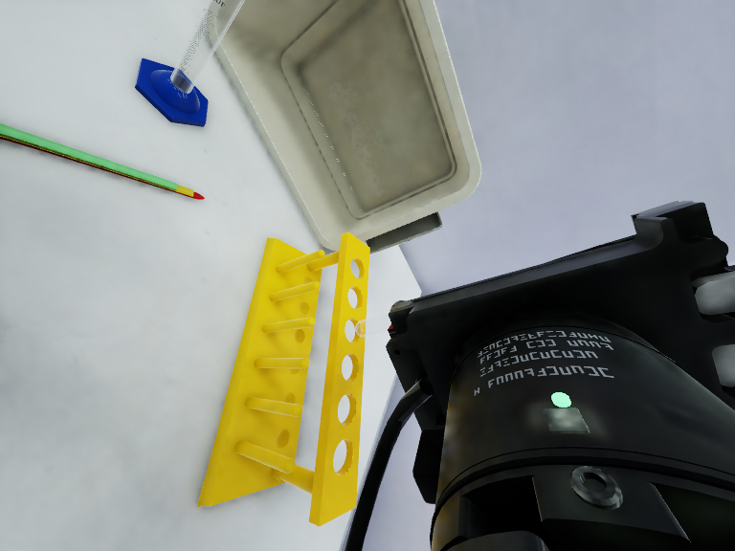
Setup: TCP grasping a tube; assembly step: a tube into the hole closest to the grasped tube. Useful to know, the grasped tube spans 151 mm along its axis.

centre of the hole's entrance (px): (353, 330)
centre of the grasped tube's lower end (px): (356, 330)
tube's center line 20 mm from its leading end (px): (375, 325)
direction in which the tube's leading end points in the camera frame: [-0.83, 0.31, 0.47]
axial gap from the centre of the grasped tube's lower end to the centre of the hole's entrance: 3.8 mm
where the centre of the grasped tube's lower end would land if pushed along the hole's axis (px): (353, 330)
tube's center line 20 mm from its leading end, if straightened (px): (374, 328)

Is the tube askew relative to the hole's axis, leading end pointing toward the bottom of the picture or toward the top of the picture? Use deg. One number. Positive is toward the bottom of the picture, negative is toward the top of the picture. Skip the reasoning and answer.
6

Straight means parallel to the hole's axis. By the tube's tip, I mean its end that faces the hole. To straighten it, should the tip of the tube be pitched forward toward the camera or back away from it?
The tip should be pitched back away from the camera.

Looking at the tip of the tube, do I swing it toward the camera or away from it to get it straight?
Away

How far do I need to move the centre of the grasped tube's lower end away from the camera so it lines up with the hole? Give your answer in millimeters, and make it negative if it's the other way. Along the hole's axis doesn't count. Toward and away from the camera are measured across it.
-0.2
